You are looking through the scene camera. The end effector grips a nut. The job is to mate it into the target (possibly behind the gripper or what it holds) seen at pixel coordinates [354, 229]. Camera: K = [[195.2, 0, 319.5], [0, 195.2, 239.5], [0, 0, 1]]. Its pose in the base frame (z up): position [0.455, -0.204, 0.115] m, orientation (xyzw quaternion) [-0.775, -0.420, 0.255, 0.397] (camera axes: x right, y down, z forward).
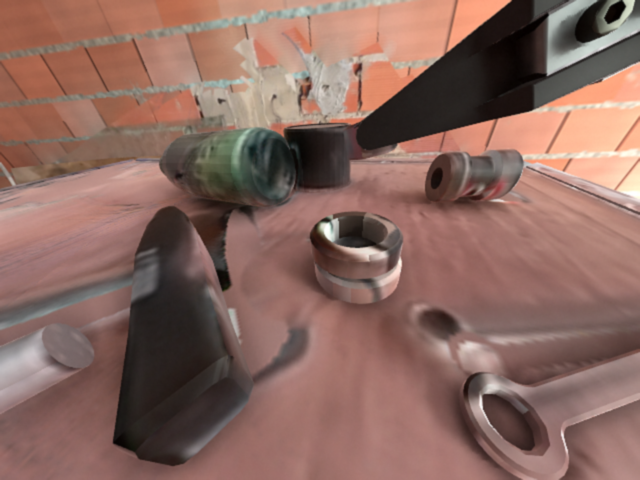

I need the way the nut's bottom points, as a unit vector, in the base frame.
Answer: [0.21, 0.09, -0.97]

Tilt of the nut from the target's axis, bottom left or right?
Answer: right

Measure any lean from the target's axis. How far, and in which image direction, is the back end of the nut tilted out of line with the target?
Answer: 12.3° to the left

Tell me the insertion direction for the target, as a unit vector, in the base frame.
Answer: [0.00, 0.00, -1.00]

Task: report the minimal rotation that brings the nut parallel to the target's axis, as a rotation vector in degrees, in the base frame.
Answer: [-5, 12, 0]

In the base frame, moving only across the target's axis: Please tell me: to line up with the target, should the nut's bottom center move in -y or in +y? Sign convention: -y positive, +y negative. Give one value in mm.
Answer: 3.5
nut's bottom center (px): (372, 154)
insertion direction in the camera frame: [0.06, 0.83, 0.56]
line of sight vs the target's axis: 59.1°
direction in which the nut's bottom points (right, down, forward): [0.25, 0.87, 0.42]

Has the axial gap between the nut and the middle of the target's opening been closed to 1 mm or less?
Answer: no
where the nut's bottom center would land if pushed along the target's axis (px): (366, 230)
